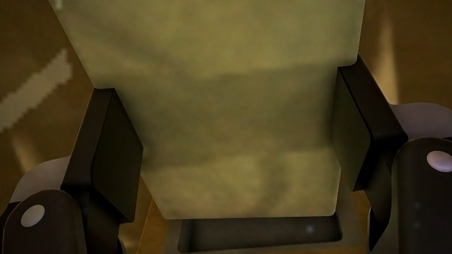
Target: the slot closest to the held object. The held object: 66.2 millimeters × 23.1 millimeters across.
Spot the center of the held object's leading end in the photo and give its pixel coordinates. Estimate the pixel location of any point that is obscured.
(246, 195)
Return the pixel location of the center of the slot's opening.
(254, 219)
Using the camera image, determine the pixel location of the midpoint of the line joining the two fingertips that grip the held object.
(223, 69)
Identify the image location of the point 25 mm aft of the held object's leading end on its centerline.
(238, 153)
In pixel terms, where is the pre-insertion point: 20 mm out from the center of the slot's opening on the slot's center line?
(242, 192)
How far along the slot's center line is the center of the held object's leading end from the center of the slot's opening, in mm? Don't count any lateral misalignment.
12 mm
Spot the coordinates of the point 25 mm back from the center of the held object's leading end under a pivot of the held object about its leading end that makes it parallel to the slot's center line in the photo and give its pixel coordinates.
(229, 155)
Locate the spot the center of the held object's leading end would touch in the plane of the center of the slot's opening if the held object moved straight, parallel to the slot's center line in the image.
(252, 210)
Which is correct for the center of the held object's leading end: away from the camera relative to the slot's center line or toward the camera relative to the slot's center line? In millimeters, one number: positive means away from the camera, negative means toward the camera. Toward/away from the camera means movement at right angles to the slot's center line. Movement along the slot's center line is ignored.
4
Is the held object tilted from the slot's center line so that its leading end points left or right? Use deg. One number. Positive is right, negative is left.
-7
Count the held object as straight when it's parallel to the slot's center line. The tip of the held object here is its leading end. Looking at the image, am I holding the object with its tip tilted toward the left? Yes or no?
Yes
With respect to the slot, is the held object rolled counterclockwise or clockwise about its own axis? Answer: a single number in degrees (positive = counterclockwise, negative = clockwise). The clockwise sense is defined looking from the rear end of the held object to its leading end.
0
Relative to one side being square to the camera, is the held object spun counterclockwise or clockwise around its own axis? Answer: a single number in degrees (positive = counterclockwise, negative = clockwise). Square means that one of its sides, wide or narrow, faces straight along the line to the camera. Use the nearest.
-10
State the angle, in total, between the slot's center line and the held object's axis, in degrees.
8 deg
